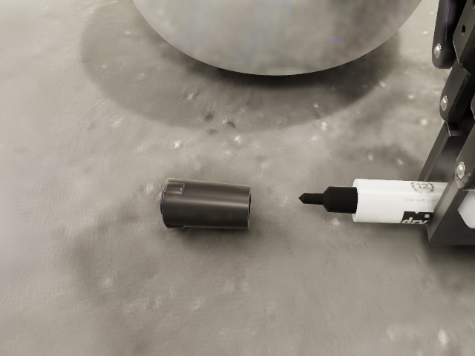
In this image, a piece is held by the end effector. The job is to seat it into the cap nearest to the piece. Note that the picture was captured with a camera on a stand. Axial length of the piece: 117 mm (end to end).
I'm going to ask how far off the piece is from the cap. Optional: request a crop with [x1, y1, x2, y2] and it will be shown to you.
[230, 100, 390, 260]
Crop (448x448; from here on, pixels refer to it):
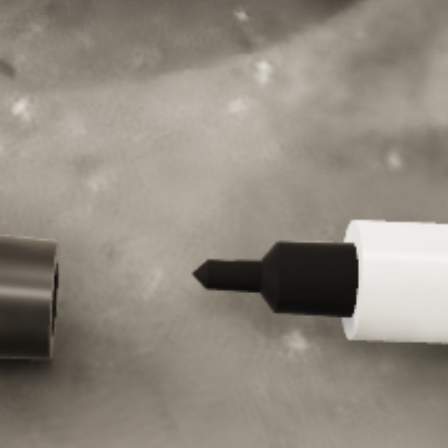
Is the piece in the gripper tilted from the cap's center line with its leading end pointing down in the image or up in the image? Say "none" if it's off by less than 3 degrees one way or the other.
none
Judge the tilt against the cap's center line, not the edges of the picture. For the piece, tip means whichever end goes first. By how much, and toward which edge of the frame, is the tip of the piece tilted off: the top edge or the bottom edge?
2° toward the bottom edge
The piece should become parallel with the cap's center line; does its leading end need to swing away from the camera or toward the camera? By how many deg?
away, 3 degrees
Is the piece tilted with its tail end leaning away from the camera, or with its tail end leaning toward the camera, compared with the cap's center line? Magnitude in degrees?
away, 3 degrees
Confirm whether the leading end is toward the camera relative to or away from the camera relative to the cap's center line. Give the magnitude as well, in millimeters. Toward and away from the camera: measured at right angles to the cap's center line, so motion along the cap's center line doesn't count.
Hard to tell from this view: somewhere between 18.0 mm toward and 3.0 mm away. A closer look or another angle would help.
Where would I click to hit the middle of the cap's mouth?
[54, 299]
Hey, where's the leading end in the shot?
[191, 273]
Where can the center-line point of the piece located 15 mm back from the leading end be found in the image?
[305, 278]
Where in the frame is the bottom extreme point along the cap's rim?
[52, 339]
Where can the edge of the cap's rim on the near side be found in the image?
[52, 300]
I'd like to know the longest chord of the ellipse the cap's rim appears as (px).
78 px
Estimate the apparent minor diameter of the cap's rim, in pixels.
4 px
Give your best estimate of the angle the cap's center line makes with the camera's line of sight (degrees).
87 degrees
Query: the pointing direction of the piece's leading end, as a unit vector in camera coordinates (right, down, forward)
[-1.00, -0.04, 0.03]
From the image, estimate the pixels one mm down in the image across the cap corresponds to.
7.4
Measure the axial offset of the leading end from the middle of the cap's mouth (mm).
18.0 mm
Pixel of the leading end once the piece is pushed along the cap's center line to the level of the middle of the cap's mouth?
[55, 264]
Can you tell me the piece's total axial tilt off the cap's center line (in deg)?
3 degrees
